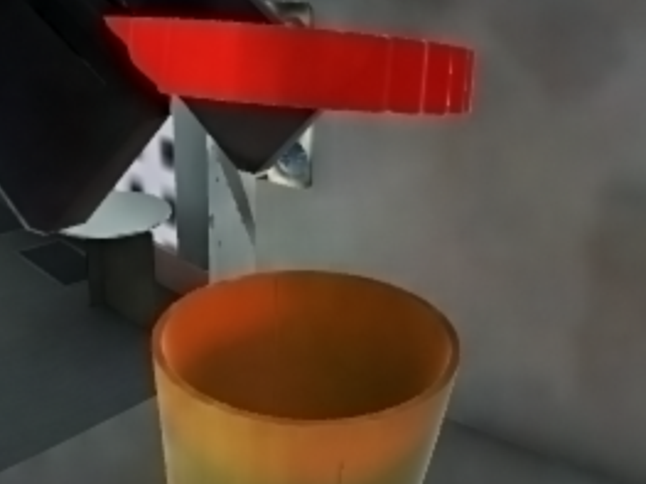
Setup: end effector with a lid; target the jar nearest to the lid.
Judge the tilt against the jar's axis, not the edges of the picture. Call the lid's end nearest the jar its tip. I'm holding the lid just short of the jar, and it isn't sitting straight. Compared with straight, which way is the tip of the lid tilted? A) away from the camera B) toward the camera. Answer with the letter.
B
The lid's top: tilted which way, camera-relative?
Away from the camera.
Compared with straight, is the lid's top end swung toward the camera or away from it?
The top end is swung away from the camera.
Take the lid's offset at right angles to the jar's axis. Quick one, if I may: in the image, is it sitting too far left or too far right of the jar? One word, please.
left
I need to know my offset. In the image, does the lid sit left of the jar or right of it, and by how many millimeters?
Left of it, 5 mm
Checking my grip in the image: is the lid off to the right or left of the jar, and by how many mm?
Left, 5 mm
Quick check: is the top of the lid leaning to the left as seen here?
No.
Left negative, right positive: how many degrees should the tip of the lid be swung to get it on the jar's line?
5.0°
